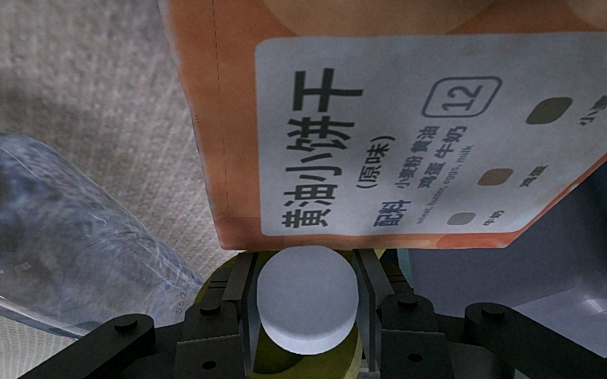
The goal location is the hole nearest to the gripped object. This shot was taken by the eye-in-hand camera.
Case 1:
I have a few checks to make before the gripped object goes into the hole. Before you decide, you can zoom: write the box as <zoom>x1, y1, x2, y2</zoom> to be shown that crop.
<zoom>210, 79, 510, 379</zoom>
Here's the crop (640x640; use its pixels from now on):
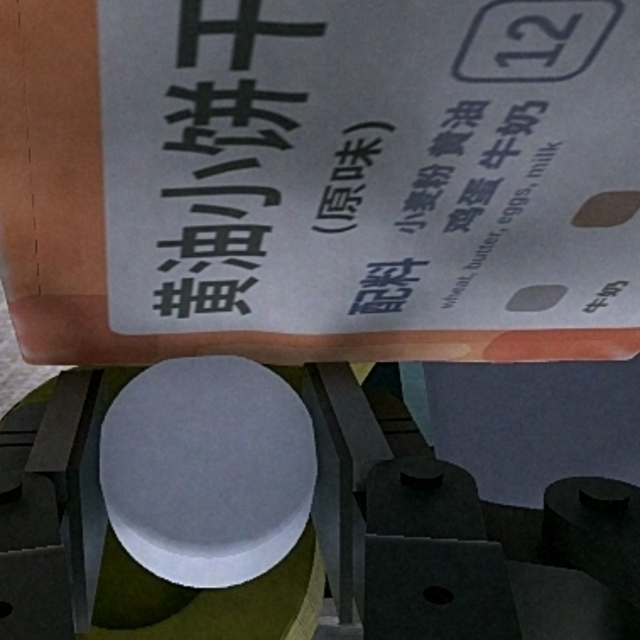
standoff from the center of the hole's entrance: 14 mm

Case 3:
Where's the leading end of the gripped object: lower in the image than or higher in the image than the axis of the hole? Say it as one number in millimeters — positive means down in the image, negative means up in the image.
-2

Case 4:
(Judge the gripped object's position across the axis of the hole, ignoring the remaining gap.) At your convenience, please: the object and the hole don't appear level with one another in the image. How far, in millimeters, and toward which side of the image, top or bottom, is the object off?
Toward the top, 2 mm
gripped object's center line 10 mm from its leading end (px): [207, 459]
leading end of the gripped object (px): [208, 487]
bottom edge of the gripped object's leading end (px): [208, 591]
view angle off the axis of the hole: 18°
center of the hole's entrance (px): [127, 525]
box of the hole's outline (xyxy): [32, 430, 225, 630]
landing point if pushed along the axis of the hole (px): [220, 508]
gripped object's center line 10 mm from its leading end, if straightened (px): [198, 469]

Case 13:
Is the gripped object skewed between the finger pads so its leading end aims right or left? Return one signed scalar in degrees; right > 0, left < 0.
0

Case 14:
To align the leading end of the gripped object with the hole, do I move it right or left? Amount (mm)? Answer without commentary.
left, 16 mm

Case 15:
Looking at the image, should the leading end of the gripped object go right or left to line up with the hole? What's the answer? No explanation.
left
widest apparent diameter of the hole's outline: 204 px
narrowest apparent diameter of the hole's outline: 188 px

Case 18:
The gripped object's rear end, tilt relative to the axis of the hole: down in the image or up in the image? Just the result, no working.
up
